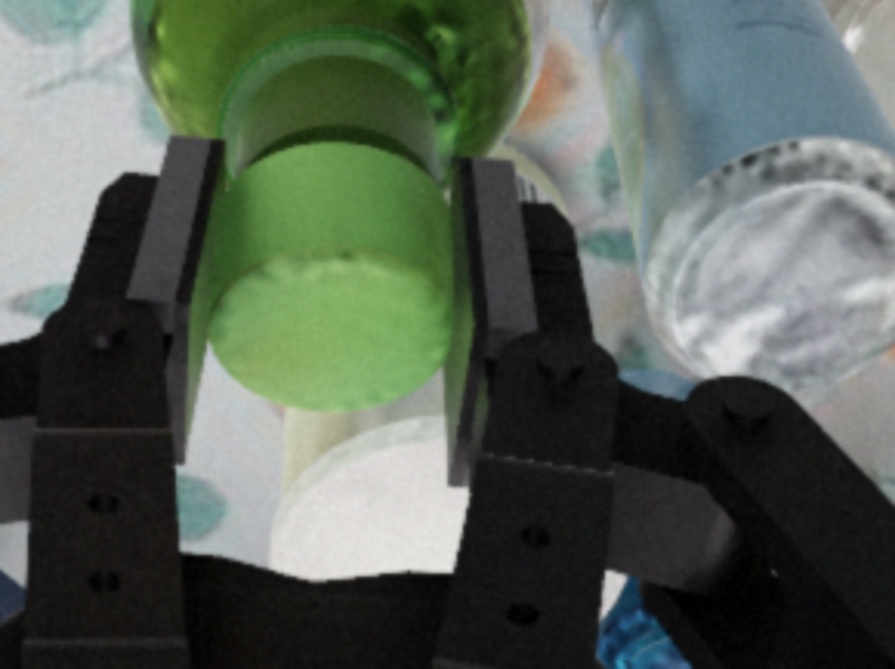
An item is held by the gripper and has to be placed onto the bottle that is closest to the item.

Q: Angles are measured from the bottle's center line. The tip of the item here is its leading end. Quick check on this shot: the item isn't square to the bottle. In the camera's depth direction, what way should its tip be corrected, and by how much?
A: Away from the camera, 10°
